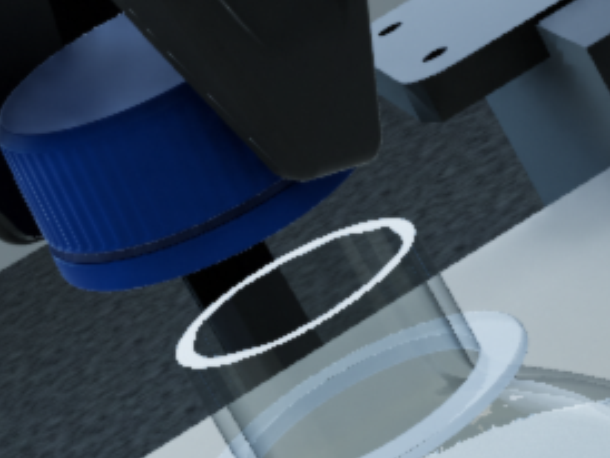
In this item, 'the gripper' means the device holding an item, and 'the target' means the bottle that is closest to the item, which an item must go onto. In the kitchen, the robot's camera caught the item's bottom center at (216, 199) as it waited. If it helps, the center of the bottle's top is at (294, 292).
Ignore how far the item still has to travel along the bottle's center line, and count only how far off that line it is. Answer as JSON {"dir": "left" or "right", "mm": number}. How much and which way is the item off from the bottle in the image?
{"dir": "left", "mm": 2}

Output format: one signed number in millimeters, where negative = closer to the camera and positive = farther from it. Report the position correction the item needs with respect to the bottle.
-2

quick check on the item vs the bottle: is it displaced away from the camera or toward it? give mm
away from the camera, 2 mm

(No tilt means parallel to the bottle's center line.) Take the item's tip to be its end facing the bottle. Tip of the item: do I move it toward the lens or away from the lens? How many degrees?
Toward the lens, 4.7°

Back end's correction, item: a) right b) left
b

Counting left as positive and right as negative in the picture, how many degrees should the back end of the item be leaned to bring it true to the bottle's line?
3.4°

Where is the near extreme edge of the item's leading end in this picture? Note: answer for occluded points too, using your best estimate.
(244, 251)

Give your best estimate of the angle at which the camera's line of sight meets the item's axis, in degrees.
70.8°

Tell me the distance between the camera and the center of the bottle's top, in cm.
30.7 cm

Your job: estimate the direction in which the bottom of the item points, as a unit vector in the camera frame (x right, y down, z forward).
[0.44, 0.84, 0.33]

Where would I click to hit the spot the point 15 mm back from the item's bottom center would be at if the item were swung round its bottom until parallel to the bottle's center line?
(132, 54)
